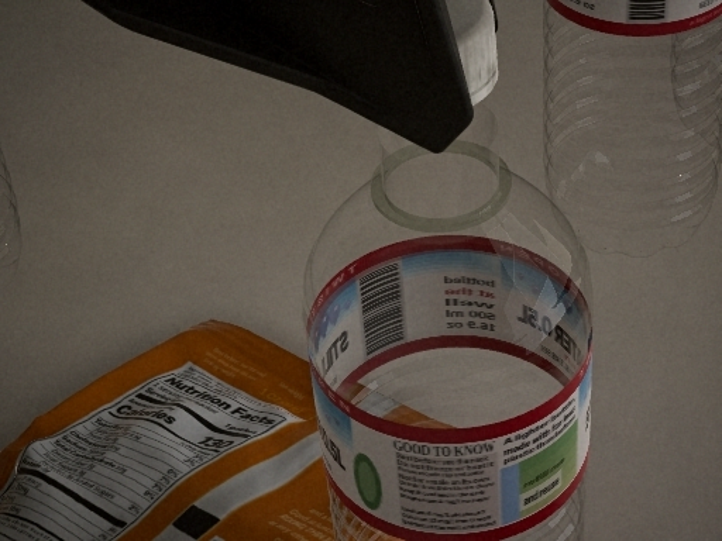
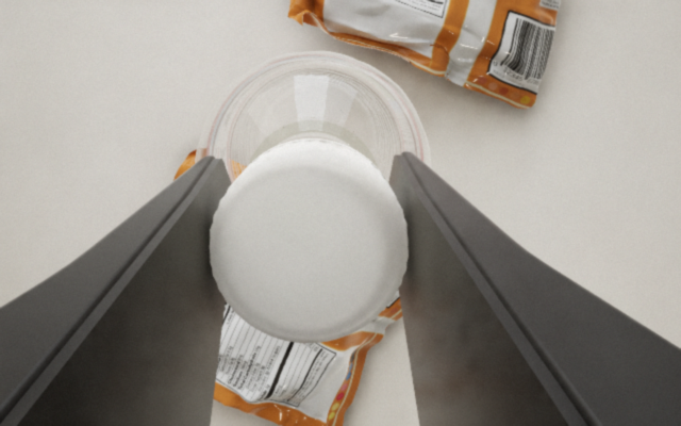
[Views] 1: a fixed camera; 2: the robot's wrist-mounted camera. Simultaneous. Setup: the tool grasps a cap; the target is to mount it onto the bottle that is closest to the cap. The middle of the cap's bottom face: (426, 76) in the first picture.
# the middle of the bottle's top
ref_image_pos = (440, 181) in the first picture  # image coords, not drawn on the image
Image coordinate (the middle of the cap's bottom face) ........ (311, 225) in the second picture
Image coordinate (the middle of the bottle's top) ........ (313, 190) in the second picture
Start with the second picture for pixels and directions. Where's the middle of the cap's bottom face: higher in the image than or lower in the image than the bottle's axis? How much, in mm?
Lower, 2 mm

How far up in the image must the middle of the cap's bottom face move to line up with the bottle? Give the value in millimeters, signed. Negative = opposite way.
2
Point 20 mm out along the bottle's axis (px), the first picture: (436, 103)
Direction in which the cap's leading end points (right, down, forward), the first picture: [0.10, 0.75, 0.65]
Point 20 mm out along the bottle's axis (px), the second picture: (311, 208)
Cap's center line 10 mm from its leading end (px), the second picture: (310, 243)
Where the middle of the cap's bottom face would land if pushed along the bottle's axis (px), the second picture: (313, 197)
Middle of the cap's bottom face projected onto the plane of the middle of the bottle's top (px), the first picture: (432, 180)

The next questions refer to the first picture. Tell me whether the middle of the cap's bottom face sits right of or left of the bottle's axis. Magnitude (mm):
Left, 2 mm

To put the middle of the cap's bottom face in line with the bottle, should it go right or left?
Right
